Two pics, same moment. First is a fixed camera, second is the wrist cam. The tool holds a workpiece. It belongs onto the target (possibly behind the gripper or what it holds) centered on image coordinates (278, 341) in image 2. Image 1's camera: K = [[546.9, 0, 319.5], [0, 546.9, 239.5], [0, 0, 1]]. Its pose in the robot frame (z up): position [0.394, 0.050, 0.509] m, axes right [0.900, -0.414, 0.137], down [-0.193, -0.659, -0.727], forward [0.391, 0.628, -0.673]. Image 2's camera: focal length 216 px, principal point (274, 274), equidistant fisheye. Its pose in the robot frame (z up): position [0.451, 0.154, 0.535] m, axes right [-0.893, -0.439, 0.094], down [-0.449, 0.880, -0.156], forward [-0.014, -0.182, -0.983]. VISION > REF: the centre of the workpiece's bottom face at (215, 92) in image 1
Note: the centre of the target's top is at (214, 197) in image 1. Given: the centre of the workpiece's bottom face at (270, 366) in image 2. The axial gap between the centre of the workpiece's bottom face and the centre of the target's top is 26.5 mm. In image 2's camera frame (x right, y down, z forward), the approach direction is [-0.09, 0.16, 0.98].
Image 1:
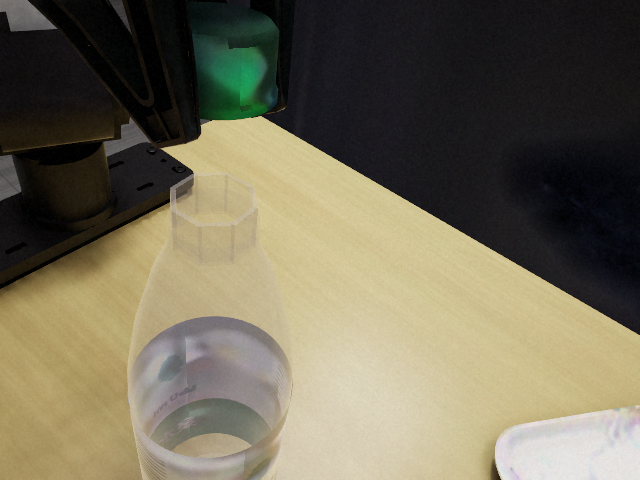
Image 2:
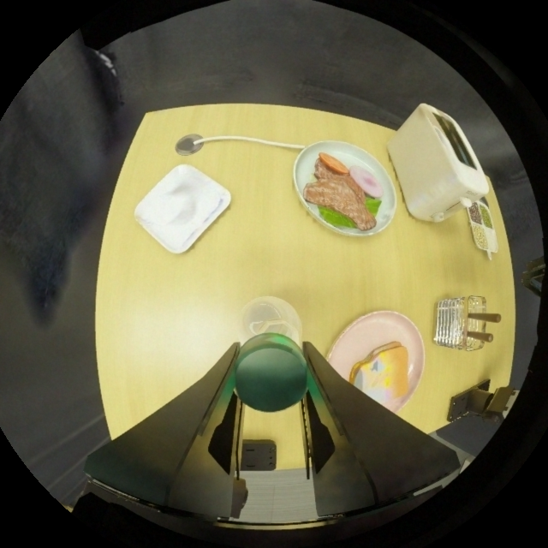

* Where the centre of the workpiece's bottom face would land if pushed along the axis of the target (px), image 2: (266, 354)
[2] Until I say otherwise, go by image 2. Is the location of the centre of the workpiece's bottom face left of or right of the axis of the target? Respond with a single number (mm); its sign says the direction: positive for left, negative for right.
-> 7.0
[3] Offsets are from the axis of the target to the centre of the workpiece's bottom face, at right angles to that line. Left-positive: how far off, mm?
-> 7.0 mm
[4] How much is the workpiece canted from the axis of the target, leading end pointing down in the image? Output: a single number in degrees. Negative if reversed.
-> -4
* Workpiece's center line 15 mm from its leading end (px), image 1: (215, 33)
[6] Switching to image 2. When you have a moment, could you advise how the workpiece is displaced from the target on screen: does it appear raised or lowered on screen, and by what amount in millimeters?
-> Lowered, 7.3 mm
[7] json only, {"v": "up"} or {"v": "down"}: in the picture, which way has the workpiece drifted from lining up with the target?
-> {"v": "down"}
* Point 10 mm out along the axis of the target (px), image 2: (281, 344)
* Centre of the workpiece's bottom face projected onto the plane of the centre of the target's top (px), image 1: (214, 175)
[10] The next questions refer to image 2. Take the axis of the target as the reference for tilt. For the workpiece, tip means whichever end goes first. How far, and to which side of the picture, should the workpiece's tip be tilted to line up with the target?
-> 4° to the left
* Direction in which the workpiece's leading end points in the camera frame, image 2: [-0.03, 0.08, 1.00]
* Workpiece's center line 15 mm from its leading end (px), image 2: (270, 378)
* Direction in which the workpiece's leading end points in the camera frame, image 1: [-0.12, 0.79, 0.60]
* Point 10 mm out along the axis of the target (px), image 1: (214, 168)
